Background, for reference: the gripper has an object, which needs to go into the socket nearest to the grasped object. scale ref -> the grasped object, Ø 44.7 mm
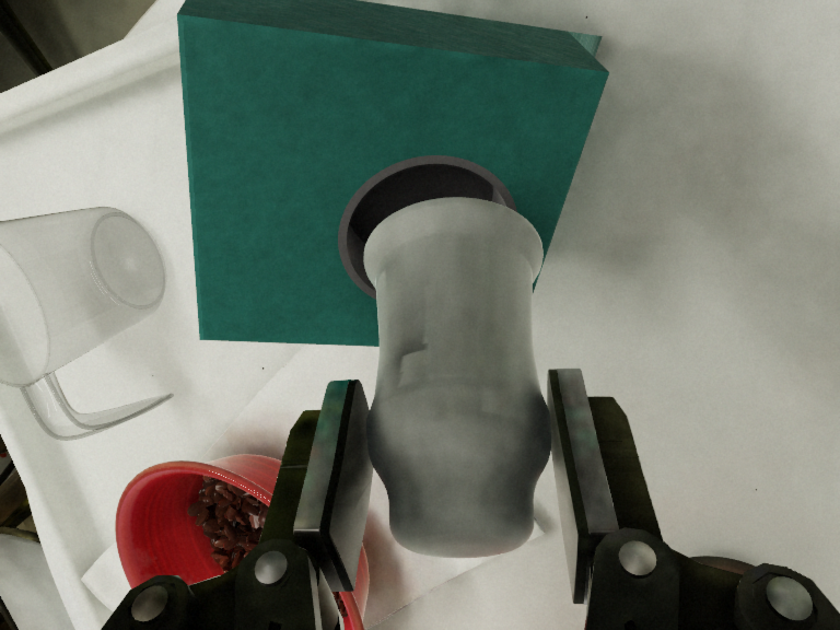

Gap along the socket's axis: 16.6 mm
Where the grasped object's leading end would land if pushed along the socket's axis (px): (442, 222)
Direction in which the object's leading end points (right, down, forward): [0.00, -0.84, 0.54]

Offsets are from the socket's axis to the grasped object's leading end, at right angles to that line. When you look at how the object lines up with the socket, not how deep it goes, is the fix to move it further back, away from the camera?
Yes
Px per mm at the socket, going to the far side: 3.0
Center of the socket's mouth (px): (429, 239)

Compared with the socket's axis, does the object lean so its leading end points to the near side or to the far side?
Near side

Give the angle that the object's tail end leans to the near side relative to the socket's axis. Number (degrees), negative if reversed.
-15.5

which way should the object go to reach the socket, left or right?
left
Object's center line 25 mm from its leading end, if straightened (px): (471, 320)
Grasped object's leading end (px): (452, 256)
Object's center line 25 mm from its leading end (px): (455, 342)
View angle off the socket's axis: 34.1°

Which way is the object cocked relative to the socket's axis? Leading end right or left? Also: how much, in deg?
10.8° right

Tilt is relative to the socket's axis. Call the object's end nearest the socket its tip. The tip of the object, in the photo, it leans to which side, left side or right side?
right
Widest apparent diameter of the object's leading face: 178 px
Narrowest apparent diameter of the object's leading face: 110 px
